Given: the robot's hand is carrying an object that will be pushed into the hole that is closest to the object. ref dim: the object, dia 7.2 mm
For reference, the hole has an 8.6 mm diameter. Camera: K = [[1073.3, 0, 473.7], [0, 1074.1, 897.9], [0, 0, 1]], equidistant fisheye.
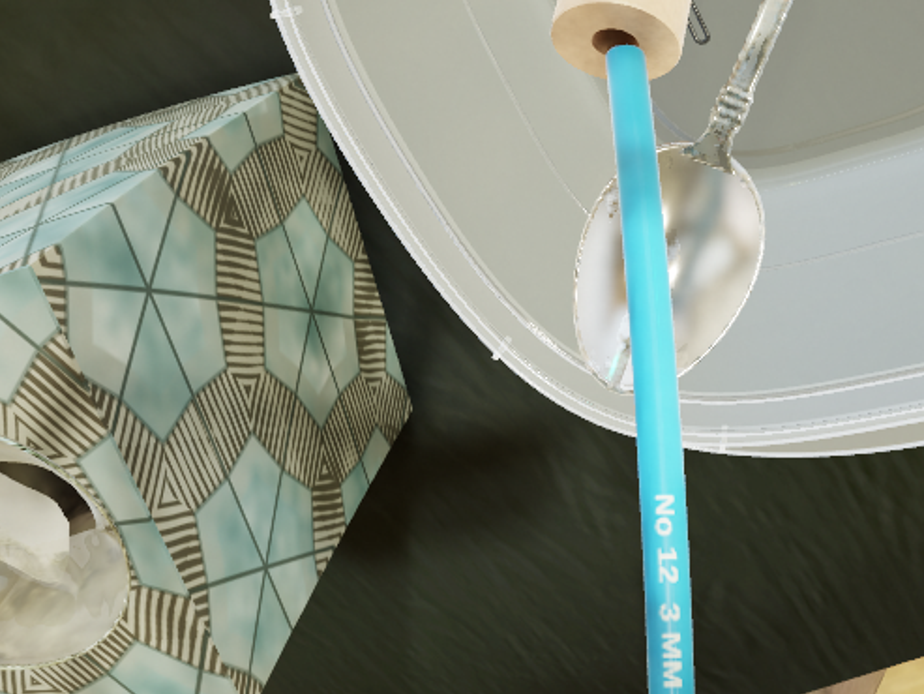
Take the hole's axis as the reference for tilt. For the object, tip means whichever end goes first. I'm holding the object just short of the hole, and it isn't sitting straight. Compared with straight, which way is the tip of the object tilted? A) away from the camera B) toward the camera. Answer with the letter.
B

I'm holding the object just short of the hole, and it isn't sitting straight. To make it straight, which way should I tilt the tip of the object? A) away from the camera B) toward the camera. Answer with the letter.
A

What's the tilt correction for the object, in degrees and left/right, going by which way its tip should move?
13.4° right

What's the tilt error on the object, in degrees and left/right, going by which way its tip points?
13.4° left

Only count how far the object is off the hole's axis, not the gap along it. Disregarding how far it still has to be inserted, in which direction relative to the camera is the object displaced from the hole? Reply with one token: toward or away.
away

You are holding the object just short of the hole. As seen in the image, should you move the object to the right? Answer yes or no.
No

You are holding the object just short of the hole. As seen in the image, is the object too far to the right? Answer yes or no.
Yes

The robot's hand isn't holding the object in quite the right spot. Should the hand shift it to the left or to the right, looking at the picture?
It should shift it to the left.
